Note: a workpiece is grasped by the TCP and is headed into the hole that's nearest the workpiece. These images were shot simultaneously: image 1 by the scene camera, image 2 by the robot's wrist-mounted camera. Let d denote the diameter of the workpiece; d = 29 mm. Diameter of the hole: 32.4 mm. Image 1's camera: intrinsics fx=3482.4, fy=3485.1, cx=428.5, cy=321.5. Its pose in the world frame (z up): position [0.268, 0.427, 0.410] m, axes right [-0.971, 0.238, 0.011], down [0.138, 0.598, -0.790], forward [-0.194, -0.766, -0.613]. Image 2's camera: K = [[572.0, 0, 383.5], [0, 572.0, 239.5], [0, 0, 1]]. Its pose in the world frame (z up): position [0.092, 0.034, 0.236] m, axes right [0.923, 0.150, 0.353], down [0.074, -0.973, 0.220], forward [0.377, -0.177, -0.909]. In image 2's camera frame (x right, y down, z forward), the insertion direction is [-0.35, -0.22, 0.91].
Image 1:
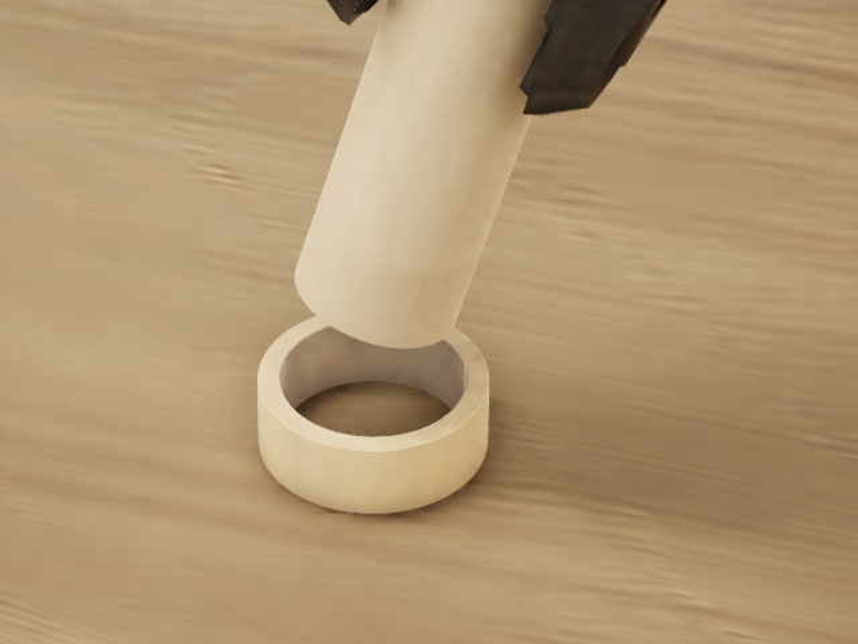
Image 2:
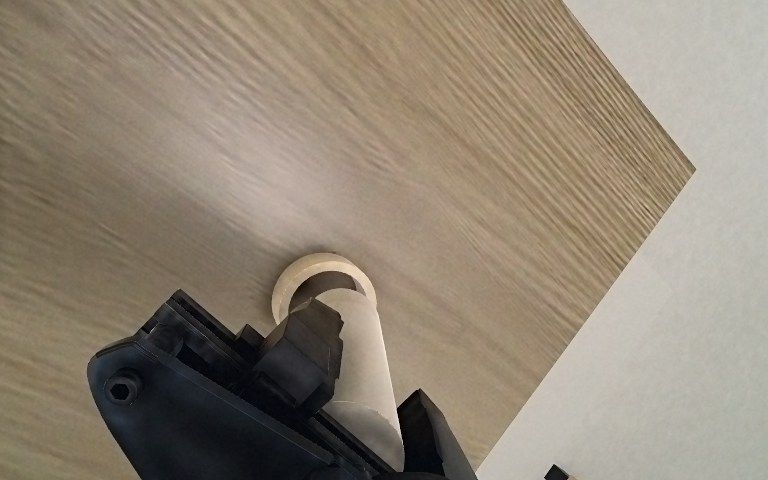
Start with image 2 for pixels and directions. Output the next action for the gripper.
Tilt the workpiece's rear end 16.6 degrees right and 2.9 degrees down in the image, pivoting on its leading end. Then push it straight in.
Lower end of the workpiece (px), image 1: [374, 297]
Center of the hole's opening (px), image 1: [373, 376]
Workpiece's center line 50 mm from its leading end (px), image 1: [461, 56]
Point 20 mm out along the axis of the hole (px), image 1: [373, 285]
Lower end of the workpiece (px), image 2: [340, 325]
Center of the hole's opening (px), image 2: [329, 310]
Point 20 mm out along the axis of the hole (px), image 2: [343, 328]
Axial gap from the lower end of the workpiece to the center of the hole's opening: 17 mm
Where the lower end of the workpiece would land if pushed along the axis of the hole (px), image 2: [328, 310]
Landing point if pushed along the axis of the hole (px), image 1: [374, 376]

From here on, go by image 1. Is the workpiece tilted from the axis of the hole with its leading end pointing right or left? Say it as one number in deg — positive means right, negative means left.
-16.5

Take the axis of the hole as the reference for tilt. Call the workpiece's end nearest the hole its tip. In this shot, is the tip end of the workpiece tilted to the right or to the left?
It's tilted to the left.
